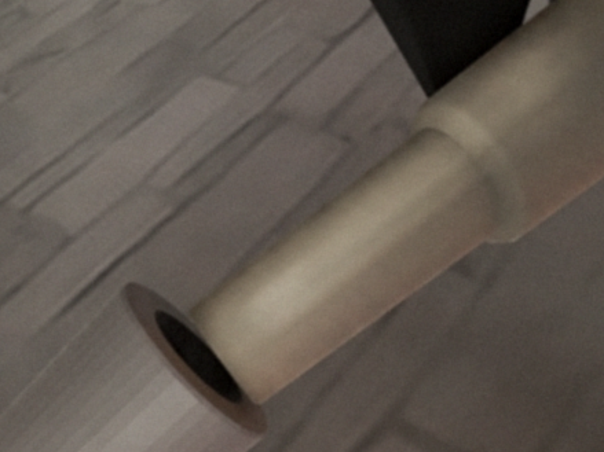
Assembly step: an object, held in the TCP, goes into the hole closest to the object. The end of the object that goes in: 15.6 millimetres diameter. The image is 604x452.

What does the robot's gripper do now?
Tilt the object's rear end 6 degrees up in the image and 9 degrees towards the camera, pivoting on its leading end. Shift the object 2.3 mm up in the image and 1.1 mm towards the camera. Then guide it straight in.
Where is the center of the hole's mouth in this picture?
(199, 356)
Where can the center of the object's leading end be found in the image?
(221, 359)
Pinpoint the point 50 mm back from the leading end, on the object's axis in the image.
(556, 107)
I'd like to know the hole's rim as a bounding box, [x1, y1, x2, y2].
[154, 310, 242, 403]
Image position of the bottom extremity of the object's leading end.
(257, 406)
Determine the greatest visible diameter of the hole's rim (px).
125 px
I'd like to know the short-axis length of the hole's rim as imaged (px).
28 px
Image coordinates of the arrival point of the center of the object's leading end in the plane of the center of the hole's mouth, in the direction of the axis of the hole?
(212, 367)
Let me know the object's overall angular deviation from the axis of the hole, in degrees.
11 degrees
